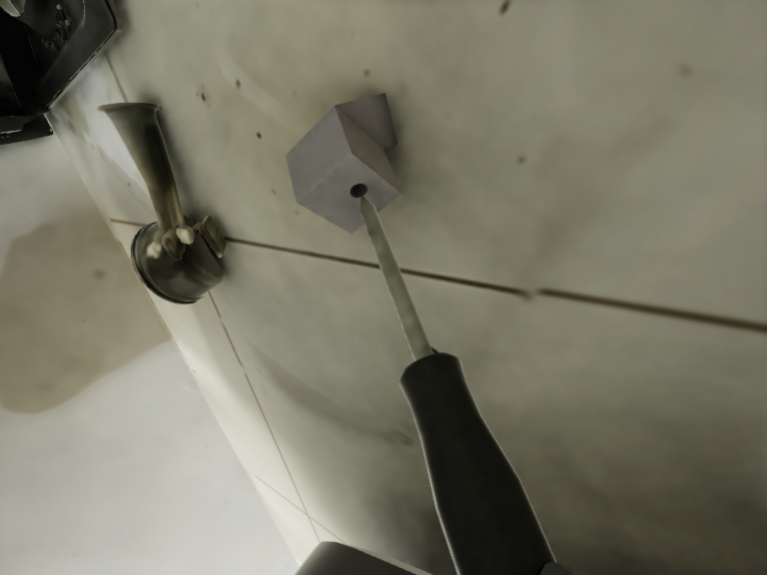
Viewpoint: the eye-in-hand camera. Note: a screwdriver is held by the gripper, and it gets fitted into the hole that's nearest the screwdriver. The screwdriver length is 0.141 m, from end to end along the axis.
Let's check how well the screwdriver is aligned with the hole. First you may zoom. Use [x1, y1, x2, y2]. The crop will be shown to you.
[290, 120, 430, 260]
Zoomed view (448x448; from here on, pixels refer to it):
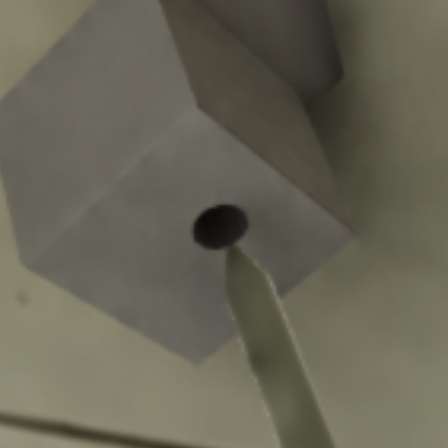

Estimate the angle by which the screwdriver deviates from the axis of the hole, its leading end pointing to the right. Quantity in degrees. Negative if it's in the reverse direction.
-1

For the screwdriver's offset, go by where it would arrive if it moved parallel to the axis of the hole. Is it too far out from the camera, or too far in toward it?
Too far in toward the camera, 3 mm.

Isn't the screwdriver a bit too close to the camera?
Yes
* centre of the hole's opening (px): (220, 227)
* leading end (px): (232, 247)
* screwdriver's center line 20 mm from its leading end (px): (287, 392)
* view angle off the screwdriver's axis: 46°
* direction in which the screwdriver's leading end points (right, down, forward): [-0.29, -0.81, 0.52]
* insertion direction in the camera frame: [-0.27, -0.81, 0.52]
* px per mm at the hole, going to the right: 9.2
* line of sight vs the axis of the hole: 44°
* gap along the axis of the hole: 7 mm
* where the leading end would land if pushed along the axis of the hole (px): (217, 204)
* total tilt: 1°
